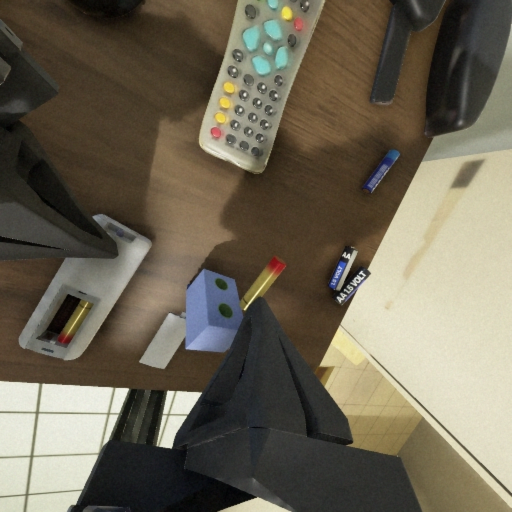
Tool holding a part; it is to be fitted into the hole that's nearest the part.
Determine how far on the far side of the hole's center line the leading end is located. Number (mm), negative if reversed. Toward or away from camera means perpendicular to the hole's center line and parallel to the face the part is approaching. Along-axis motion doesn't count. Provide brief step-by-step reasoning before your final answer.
Leading end at (244, 307), hole at (225, 310)
Gap along the axis ≈ 11.2 mm
Pushed straight in, it lands at (235, 316)
Its miss has a component of 3.2 px farther from the camera
Scale that way ≈ 0.9 px/mm
Offset = 3.2 / 0.9 = 3.6 mm
So: 3.6
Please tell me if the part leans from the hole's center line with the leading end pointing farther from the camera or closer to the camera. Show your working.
Leading end at (244, 307)
30 mm back along its center line: (268, 276)
If it were straight, that would be at (271, 281)
The difference has a component of 2.1 px farther from the camera
At about 0.63 px/mm, that's 2.1 / 0.63 = 3.3 mm
Its tail end leans asin(3.3 / 30) = 6° that way, so its leading end points closer to the camera
So: Closer
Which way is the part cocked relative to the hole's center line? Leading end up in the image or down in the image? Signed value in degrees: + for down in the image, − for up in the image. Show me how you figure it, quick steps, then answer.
Leading end at (244, 307)
30 mm back along its center line: (268, 276)
If it were straight, that would be at (271, 281)
The difference has a component of 5.7 px up in the image
At about 1.49 px/mm, that's 5.7 / 1.49 = 3.8 mm
Its tail end leans asin(3.8 / 30) = 7° that way, so its leading end points down in the image
So: 7
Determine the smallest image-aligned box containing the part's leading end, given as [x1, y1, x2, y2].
[238, 302, 250, 313]
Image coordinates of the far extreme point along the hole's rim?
(229, 307)
